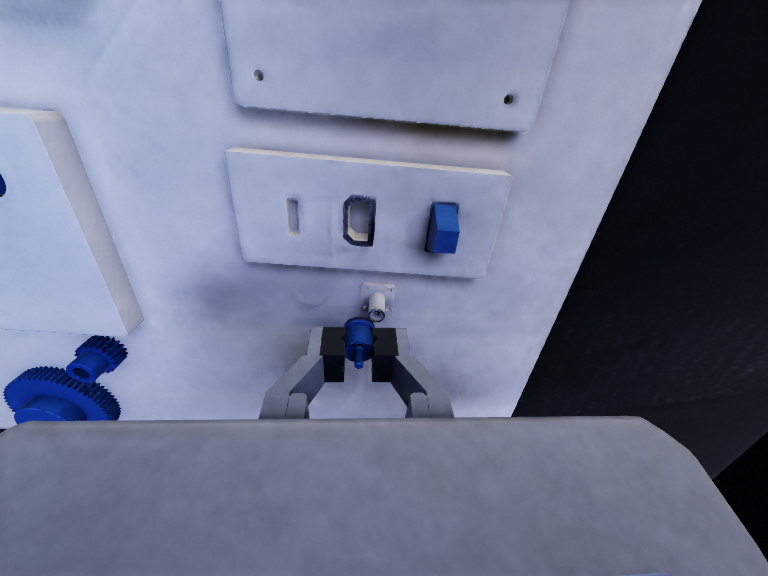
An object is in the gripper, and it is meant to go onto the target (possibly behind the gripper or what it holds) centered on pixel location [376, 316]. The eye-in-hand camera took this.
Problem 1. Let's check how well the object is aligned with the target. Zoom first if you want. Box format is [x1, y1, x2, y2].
[310, 270, 430, 390]
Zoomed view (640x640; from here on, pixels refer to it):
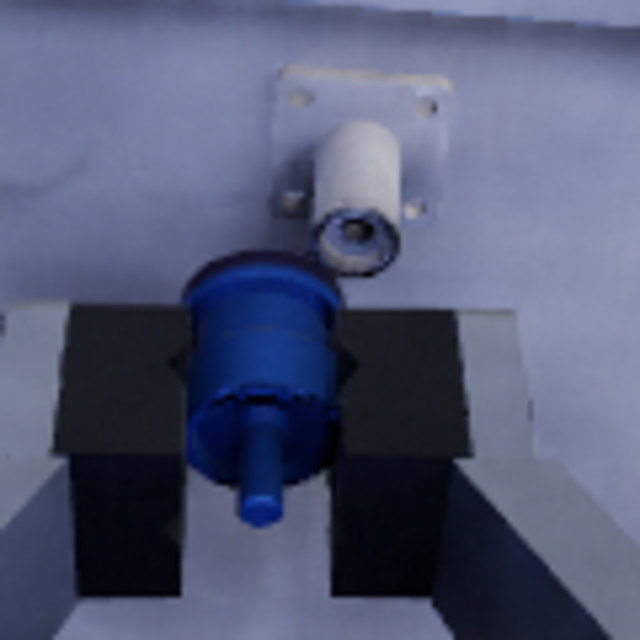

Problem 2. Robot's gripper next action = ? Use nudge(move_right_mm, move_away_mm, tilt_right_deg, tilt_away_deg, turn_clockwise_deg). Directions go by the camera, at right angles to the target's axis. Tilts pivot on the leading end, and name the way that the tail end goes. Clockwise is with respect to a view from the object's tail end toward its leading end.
nudge(7.8, 2.7, -4, -7, 0)

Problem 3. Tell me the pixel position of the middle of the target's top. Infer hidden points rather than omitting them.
[355, 245]

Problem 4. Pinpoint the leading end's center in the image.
[262, 305]

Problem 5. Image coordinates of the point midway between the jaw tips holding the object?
[261, 344]

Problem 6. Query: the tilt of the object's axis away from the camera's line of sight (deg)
46°

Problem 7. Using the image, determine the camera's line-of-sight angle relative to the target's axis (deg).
37°

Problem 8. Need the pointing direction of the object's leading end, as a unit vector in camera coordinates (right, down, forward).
[-0.06, -0.63, 0.78]

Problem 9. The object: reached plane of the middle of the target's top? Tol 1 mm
No

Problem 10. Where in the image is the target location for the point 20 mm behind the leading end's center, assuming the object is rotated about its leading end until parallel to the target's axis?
[243, 473]

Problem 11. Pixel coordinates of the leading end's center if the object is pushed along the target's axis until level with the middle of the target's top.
[272, 215]
